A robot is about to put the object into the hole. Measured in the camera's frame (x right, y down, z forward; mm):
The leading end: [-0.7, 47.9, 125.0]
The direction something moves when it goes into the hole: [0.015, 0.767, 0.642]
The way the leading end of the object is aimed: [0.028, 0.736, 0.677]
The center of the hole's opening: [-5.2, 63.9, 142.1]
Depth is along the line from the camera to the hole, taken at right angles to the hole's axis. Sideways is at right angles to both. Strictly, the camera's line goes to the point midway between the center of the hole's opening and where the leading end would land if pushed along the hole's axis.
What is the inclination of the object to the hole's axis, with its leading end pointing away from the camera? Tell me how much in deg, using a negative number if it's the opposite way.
+3

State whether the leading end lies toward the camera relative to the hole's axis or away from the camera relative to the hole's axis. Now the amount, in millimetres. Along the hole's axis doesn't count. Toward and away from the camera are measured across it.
Toward, 3.1 mm

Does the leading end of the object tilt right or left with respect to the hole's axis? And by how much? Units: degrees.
Right, 1°

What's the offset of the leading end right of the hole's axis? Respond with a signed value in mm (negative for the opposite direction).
+4.7
